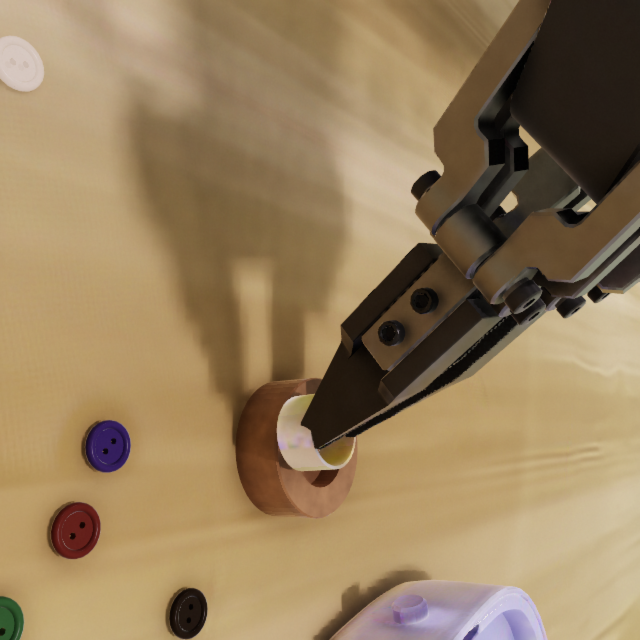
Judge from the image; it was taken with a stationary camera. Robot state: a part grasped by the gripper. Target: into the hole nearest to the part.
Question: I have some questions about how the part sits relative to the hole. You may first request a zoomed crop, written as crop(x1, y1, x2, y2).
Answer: crop(170, 290, 370, 490)
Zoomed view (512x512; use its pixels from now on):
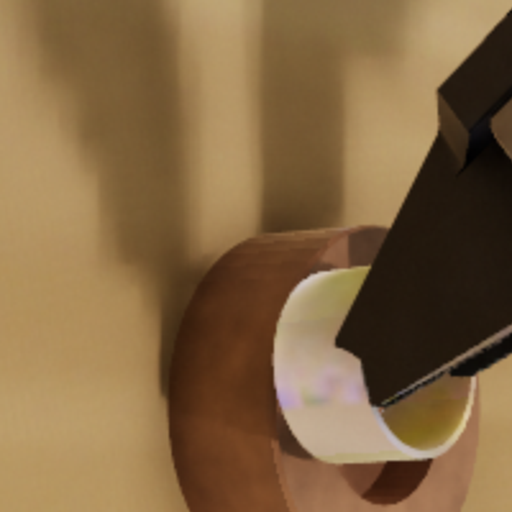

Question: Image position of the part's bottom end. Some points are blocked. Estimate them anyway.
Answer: [335, 366]

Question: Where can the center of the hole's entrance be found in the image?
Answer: [385, 401]

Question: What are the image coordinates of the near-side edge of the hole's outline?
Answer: [323, 403]

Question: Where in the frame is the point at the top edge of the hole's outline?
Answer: [383, 299]

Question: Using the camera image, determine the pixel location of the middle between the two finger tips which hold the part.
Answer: [387, 378]

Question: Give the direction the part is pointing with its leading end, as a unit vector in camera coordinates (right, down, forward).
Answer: [-0.80, 0.17, 0.58]

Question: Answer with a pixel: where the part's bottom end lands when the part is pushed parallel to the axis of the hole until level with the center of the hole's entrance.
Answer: [309, 367]

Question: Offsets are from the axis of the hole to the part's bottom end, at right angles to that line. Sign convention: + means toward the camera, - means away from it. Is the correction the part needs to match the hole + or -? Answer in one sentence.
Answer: The correction is -.

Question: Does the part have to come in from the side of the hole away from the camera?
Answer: No

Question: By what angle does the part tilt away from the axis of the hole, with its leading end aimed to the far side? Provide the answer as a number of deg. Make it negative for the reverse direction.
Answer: 1
